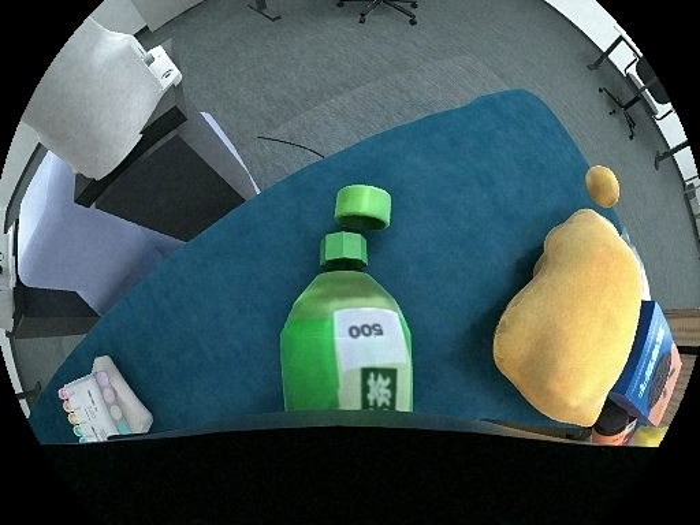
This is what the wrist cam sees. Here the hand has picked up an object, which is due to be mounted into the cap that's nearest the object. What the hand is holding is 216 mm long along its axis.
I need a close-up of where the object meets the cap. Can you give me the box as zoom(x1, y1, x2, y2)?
zoom(200, 180, 440, 420)
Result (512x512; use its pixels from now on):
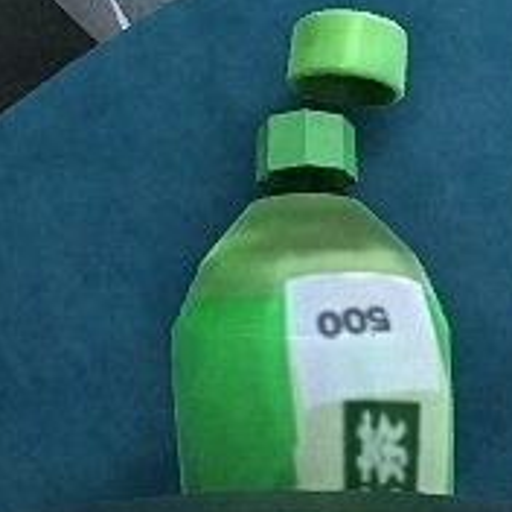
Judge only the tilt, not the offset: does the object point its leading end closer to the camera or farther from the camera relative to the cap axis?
farther
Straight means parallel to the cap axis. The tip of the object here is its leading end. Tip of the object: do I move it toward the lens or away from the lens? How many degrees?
Toward the lens, 10°
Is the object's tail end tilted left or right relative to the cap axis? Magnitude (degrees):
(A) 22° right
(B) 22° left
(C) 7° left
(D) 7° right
D
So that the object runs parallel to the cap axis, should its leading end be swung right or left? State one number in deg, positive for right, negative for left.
+7
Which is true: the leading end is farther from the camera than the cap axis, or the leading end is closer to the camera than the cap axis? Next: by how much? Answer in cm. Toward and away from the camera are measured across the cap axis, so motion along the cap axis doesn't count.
Hard to tell from this view: somewhere between 0.2 cm farther and 1.3 cm farther. A closer look or another angle would help.
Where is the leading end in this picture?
(305, 129)
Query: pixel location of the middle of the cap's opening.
(345, 90)
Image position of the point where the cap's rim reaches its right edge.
(396, 97)
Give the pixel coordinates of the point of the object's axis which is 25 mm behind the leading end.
(307, 222)
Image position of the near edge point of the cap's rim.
(348, 74)
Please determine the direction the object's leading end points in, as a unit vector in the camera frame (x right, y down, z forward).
[-0.02, -0.95, 0.30]
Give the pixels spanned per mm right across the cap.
3.9
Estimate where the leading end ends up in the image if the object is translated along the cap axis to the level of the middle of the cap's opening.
(310, 93)
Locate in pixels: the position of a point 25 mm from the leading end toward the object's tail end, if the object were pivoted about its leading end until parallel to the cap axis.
(294, 223)
